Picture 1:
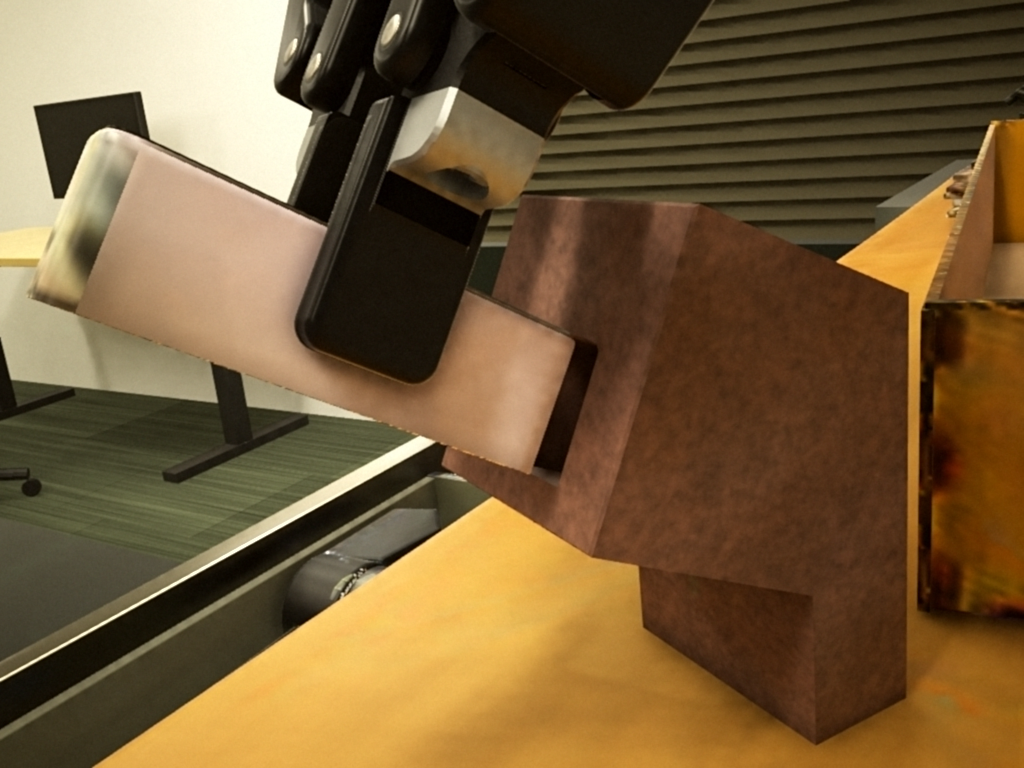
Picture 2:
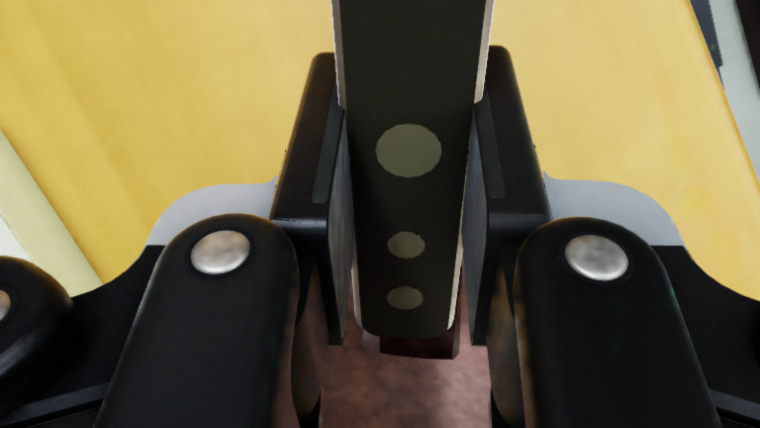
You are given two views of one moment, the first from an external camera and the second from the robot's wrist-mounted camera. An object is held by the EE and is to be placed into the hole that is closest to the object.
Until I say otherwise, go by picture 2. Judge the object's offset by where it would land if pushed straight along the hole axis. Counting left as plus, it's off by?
2.1 mm
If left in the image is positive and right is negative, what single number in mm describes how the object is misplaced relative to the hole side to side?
+2.1 mm
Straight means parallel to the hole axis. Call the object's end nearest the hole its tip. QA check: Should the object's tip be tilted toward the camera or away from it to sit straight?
The tip should be tilted 6° toward the camera.
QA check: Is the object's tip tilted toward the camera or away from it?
The tip is tilted 6° away from the camera.
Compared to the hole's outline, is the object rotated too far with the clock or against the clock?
against
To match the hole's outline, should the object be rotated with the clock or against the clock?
with
